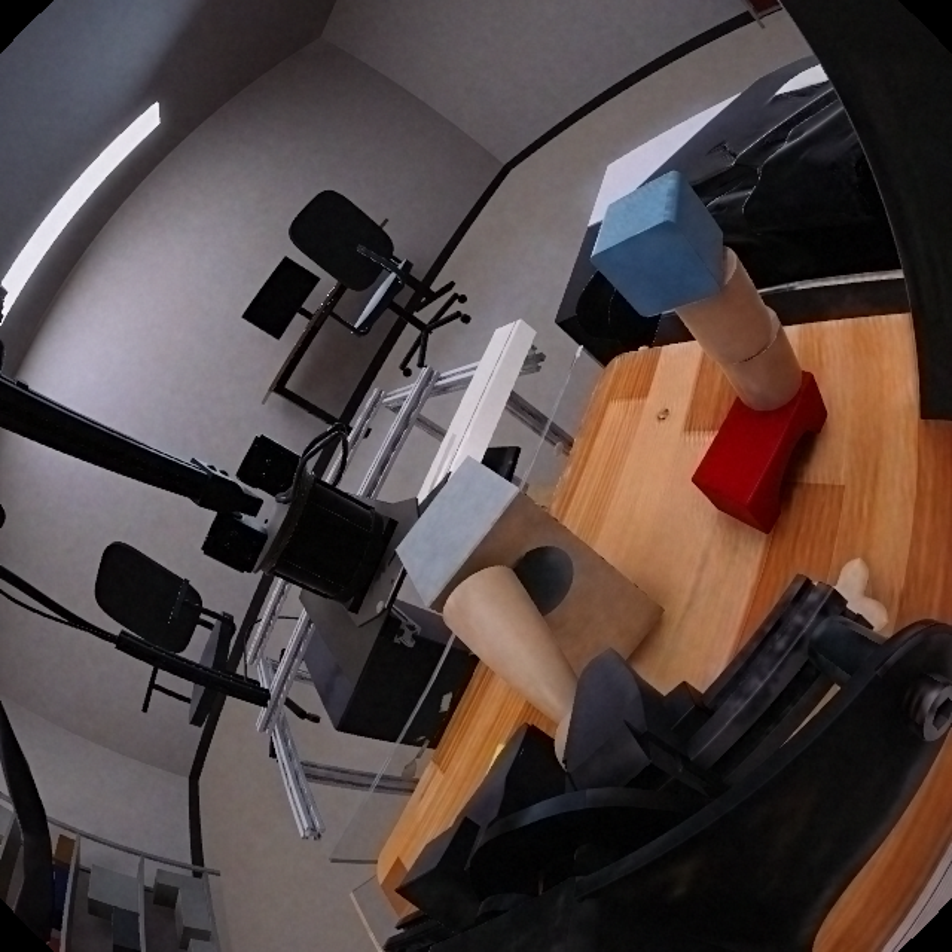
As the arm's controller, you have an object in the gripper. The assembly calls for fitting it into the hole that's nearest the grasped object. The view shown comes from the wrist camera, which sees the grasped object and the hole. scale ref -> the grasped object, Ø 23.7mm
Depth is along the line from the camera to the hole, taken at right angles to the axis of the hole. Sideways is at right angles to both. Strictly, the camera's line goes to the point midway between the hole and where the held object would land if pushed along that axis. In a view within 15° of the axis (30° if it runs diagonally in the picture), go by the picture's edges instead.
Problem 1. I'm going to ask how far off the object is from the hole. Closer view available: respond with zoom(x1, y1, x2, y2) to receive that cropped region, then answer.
zoom(310, 410, 700, 800)
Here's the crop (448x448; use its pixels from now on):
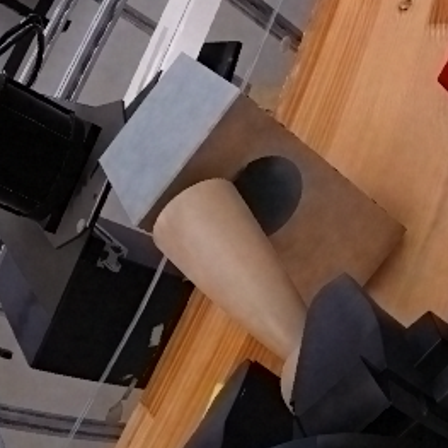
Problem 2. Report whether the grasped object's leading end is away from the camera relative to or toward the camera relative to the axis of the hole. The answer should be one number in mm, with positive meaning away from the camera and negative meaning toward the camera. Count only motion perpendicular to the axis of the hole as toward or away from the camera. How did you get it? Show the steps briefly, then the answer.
Leading end at (195, 216), hole at (261, 201)
Gap along the axis ≈ 8.6 mm
Pushed straight in, it lands at (182, 199)
Its miss has a component of 53.8 px toward the camera
Scale that way ≈ 2.82 px/mm
Offset = 53.8 / 2.82 = 19.1 mm
Final answer: -19.1
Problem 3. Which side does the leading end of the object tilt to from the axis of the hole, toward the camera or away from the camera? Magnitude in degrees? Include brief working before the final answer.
If it were straight, the object would be seen about 41° from end-on
It's seen about 58° from end-on
Its tail end leans 58 - 41 = 17° away from the camera, so its leading end points toward the camera
Final answer: Toward, 17 deg
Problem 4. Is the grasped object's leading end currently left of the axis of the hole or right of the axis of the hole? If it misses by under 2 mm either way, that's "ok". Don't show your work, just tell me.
Left
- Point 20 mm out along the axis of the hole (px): (300, 239)
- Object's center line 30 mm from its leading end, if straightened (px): (256, 293)
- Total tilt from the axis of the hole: 17 deg
